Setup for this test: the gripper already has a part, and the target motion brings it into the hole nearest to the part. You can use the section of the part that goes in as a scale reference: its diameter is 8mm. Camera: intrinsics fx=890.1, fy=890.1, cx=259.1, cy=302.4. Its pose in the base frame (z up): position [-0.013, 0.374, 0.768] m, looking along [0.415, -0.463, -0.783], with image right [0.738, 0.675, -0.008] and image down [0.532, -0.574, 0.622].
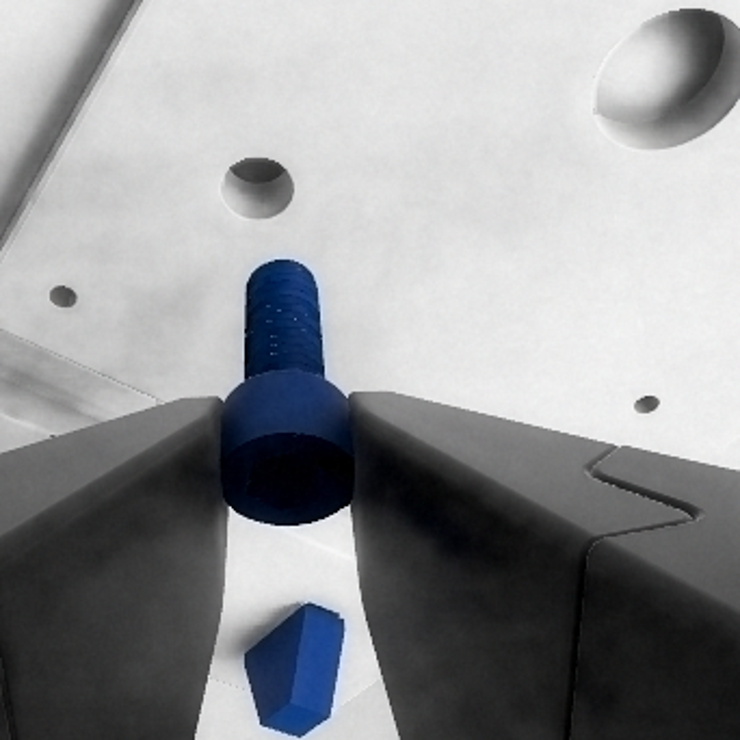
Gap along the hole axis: 17.0 mm

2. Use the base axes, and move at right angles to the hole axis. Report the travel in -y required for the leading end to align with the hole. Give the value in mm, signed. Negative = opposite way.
0.2

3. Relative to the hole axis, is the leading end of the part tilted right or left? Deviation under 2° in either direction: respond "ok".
ok

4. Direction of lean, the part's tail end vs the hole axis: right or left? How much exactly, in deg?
0°

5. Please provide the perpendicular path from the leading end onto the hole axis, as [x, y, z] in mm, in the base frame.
[-3.9, -0.2, 0.0]
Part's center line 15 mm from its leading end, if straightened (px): [283, 381]

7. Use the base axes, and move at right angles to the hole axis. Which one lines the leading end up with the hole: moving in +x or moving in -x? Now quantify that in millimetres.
-x, 3.9 mm

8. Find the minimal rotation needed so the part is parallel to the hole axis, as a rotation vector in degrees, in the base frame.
[1, 0, 0]
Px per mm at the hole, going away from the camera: 6.9
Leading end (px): [281, 288]
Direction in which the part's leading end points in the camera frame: [0.00, -0.62, 0.79]
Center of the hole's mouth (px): [257, 190]
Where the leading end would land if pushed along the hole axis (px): [280, 207]

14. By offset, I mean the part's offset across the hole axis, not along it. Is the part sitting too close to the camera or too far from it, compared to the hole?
Too far

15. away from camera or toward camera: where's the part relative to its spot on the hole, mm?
away from camera, 2.5 mm
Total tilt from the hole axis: 1°
